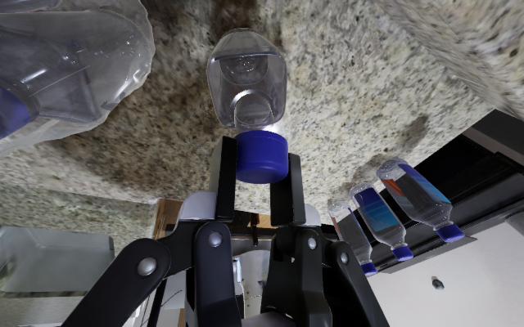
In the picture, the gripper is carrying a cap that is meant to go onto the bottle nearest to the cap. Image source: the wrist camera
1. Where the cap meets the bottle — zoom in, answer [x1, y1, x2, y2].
[180, 60, 310, 190]
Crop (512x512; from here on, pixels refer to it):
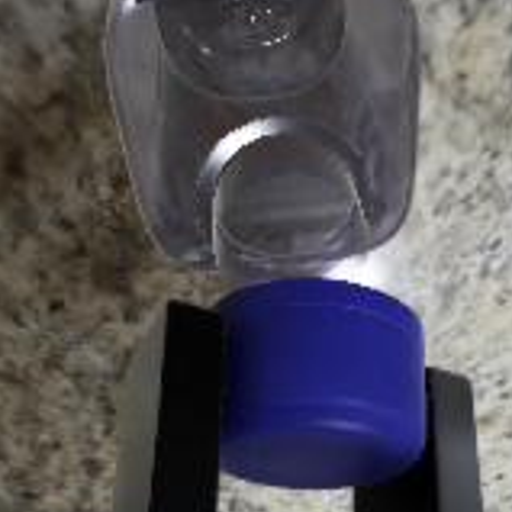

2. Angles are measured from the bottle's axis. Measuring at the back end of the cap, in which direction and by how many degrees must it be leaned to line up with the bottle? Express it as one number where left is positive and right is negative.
-10°

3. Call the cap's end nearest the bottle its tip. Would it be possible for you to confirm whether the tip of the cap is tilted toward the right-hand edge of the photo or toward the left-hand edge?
It is tilted toward the right-hand edge.

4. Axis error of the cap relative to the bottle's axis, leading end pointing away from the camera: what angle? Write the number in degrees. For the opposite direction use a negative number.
-23

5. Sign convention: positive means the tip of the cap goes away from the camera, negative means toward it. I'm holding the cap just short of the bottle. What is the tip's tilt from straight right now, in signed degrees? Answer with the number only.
-23

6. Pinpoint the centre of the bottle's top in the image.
[292, 249]

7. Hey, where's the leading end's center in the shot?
[312, 337]

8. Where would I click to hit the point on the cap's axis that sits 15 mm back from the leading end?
[309, 438]

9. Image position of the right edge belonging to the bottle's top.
[369, 236]

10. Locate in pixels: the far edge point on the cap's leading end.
[326, 384]

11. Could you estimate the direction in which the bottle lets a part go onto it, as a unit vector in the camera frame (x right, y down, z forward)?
[-0.12, -0.68, 0.72]

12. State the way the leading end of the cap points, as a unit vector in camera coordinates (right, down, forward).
[0.02, -0.92, 0.39]

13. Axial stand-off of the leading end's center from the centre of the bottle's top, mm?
23.8 mm

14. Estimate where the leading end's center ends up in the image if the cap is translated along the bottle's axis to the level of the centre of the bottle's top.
[296, 248]

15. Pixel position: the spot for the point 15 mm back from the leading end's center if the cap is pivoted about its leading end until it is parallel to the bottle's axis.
[325, 411]
